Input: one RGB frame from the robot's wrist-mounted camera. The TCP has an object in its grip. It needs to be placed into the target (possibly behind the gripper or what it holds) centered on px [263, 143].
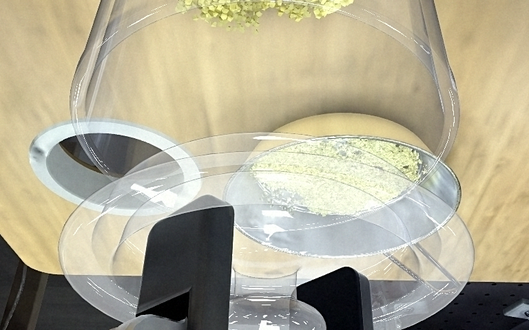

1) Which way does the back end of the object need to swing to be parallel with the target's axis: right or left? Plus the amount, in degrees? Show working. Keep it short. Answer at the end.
Leading end at x=266, y=225
20 mm back along its center line: x=265, y=304
If it were straight, that would be at x=263, y=304
The difference has a component of 1.5 px right
At about 4.51 px/mm, that's 1.5 / 4.51 = 0.3 mm
Its back end leans asin(0.3 / 20) = 1° that way, so its leading end points left
Answer: Left, 1°

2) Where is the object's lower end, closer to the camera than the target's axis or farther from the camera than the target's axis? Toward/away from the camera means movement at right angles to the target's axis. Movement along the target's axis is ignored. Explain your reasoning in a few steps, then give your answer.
Leading end at x=266, y=225, target at x=263, y=143
Gap along the axis ≈ 11.5 mm
Pushed straight in, it lands at x=267, y=185
Its miss has a component of 41.3 px farther from the camera
Scale that way ≈ 2.37 px/mm
Offset = 41.3 / 2.37 = 17.4 mm
Answer: Farther

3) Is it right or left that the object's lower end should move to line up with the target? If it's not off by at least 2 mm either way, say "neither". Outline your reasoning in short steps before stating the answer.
Leading end at x=266, y=225, target at x=263, y=143
Gap along the axis ≈ 11.5 mm
Pushed straight in, it lands at x=267, y=185
Its miss has a component of 5.8 px right
Scale that way ≈ 4.17 px/mm
Offset = 5.8 / 4.17 = 1.4 mm
Answer: neither

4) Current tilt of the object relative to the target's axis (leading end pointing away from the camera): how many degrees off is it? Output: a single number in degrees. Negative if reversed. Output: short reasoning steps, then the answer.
If it were straight, the object would be seen about 61° from end-on
It's seen about 60° from end-on
Its back end leans 61 - 60 = 1° closer to the camera, so its leading end points farther from the camera
Answer: 1

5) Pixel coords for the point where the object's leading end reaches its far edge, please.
x=263, y=289

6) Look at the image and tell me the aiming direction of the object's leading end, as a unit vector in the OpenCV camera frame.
[0.01, -0.81, 0.58]

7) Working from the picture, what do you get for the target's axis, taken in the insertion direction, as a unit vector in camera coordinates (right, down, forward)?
[0.03, -0.82, 0.57]
